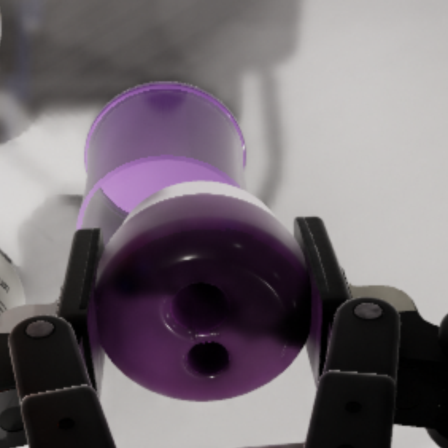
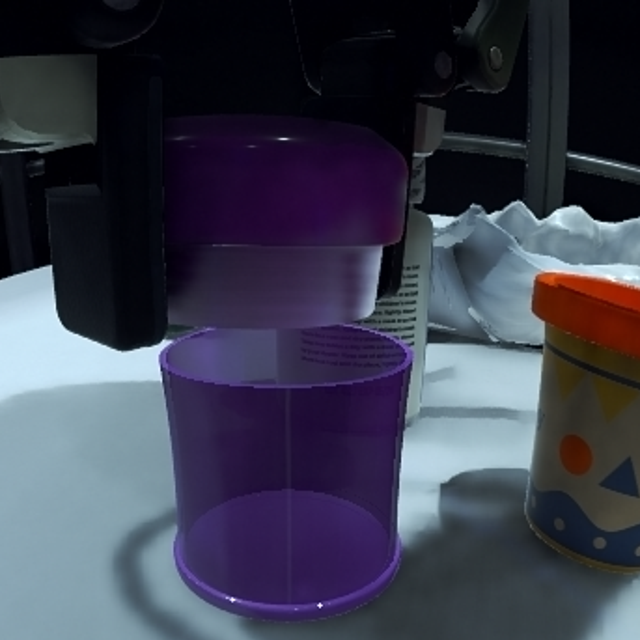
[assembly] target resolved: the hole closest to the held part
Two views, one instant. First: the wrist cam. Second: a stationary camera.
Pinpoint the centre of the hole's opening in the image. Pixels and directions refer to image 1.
(166, 235)

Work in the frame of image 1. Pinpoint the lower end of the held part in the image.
(200, 259)

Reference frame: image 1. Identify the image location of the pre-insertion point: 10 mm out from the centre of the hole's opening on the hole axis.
(167, 259)

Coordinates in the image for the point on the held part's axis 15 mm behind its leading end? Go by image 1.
(202, 295)

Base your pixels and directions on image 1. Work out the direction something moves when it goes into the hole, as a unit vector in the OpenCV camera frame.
[-0.06, -0.36, 0.93]

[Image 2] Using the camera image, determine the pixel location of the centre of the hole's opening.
(285, 347)

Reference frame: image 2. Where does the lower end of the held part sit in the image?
(248, 296)

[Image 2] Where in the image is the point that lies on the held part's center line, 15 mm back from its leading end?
(250, 205)

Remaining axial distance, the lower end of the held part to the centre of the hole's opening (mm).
10.1 mm

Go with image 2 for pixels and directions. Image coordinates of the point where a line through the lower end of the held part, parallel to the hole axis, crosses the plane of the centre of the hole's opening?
(250, 355)

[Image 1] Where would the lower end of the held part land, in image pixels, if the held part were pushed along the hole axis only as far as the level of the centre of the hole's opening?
(198, 235)

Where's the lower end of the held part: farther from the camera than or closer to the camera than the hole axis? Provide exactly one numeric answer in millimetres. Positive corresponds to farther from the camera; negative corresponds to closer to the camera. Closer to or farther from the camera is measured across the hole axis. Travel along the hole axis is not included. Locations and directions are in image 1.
0.4

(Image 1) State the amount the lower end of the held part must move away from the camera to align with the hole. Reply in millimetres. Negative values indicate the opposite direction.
-0.4

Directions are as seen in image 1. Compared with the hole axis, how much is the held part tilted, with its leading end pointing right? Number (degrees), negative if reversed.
1.1

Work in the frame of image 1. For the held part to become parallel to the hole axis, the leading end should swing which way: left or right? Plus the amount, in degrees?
1.1° left

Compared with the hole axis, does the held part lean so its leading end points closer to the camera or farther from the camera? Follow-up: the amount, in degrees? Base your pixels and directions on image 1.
3.7° farther

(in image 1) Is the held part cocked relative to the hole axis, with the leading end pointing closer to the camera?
No

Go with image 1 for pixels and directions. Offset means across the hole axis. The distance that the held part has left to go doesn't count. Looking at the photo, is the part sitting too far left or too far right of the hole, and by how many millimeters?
Too far right, 7.7 mm
